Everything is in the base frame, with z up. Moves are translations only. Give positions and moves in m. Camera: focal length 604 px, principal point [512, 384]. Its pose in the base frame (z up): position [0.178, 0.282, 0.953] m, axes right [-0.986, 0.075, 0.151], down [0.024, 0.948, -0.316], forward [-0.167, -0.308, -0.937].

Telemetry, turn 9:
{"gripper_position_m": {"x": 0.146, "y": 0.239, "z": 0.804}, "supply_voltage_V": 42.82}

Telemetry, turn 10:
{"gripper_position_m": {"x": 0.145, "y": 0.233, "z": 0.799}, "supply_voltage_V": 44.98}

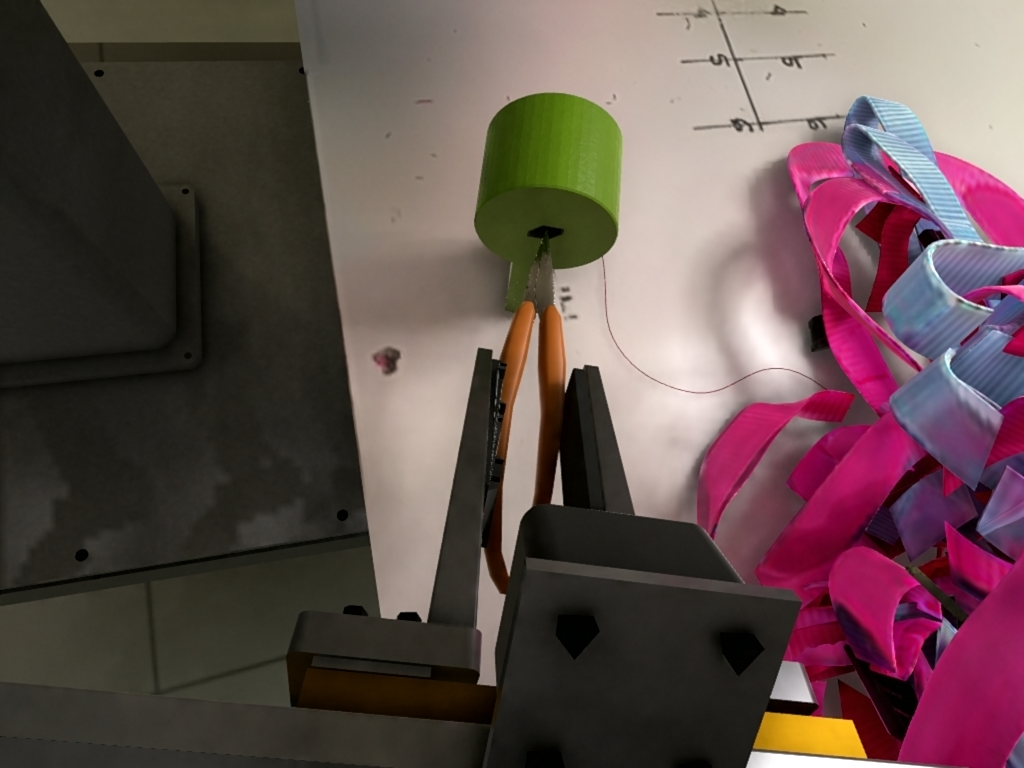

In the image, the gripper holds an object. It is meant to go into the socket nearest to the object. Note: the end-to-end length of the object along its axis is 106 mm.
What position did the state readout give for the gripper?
{"x": 0.145, "y": 0.233, "z": 0.799}
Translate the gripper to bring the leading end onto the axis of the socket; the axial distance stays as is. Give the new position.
{"x": 0.145, "y": 0.233, "z": 0.796}
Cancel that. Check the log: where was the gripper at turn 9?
{"x": 0.146, "y": 0.239, "z": 0.804}
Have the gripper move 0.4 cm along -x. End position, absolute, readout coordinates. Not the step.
{"x": 0.141, "y": 0.233, "z": 0.799}
